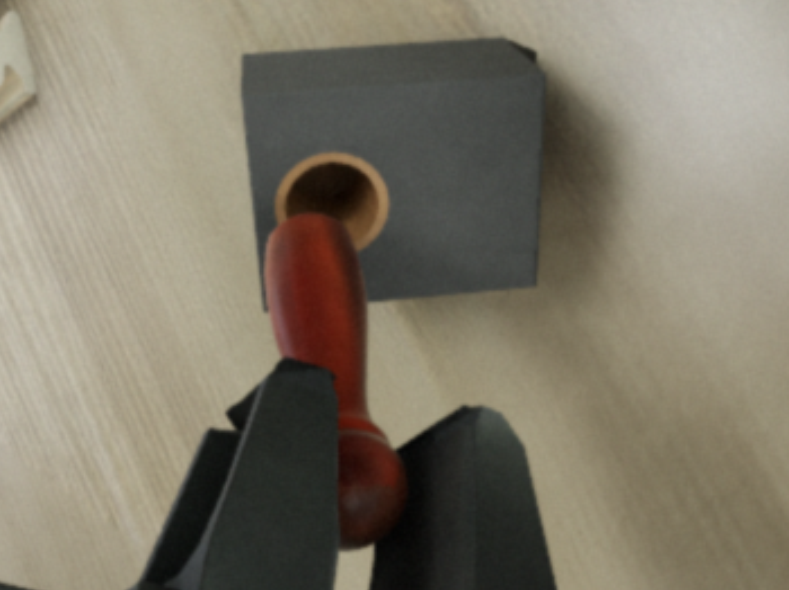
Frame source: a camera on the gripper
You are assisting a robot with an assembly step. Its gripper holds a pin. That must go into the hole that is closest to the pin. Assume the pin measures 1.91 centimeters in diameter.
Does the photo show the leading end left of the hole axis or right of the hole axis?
left
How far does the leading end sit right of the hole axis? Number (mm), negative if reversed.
-6.4
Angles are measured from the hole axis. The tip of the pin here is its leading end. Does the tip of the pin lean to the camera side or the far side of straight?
It leans to the camera side, by 9°.
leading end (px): (309, 247)
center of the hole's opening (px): (332, 206)
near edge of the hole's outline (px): (324, 163)
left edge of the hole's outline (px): (285, 215)
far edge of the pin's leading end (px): (316, 282)
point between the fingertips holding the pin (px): (356, 414)
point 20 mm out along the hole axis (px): (340, 243)
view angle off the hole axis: 23°
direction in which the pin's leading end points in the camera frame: [-0.14, -0.55, 0.82]
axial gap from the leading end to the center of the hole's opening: 19.4 mm
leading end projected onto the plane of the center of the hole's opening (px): (304, 211)
